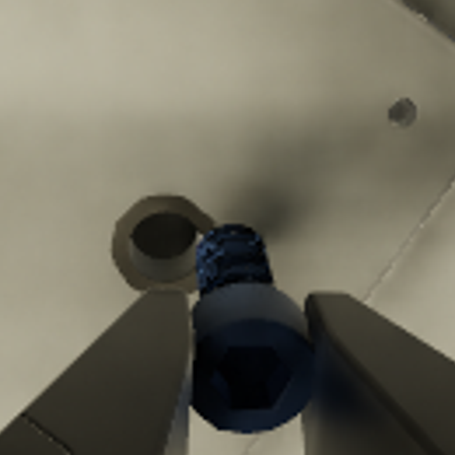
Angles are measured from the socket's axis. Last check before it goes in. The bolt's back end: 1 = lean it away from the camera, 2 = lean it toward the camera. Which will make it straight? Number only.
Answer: 2

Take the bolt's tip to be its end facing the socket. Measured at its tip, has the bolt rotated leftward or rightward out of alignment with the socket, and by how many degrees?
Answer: Rightward, 2°

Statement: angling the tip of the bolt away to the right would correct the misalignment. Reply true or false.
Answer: false

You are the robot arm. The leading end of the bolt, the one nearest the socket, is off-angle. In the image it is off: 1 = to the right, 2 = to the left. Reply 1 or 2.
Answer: 1

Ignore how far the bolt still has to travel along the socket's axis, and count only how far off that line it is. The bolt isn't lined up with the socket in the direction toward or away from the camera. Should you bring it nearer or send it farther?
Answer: Nearer

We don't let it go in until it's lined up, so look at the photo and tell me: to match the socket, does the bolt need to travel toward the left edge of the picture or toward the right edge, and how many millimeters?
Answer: Toward the left edge, 7.3 mm

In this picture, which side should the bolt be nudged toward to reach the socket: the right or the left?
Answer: It should be nudged toward the left.

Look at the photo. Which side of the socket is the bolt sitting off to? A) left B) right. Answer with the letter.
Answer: B
